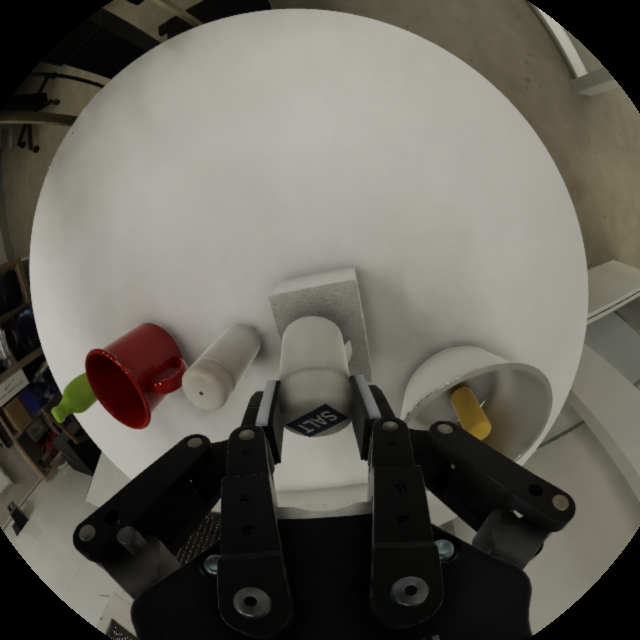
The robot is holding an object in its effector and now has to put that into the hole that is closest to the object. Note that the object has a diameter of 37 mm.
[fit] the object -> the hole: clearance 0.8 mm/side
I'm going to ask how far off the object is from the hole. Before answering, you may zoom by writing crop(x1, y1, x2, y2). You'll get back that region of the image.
crop(190, 270, 390, 470)
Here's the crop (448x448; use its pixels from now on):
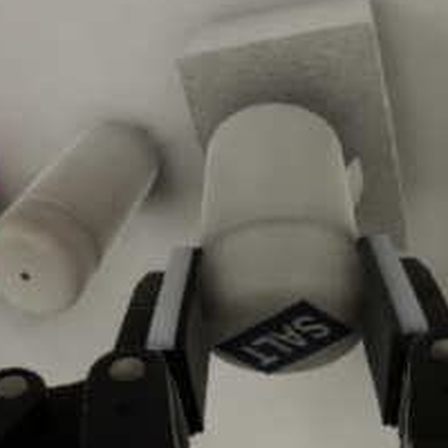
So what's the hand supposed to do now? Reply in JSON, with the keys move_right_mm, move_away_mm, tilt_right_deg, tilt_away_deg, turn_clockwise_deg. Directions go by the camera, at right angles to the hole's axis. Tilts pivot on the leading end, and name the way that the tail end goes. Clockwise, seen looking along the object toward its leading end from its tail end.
{"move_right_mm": 9.1, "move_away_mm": 13.6, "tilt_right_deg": -12, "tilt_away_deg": -11, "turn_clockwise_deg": 0}
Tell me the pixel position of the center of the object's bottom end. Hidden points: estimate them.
(274, 154)
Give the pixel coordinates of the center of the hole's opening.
(299, 180)
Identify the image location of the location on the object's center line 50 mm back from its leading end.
(281, 300)
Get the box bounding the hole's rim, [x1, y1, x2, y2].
[238, 123, 362, 233]
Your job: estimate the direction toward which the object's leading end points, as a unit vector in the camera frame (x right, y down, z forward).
[-0.05, -0.58, 0.81]
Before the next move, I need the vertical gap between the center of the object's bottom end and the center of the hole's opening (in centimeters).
1.33 cm
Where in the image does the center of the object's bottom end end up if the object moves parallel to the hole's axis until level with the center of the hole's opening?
(279, 134)
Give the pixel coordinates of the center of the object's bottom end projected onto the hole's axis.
(295, 202)
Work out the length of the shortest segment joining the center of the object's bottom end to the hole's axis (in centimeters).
1.64 cm
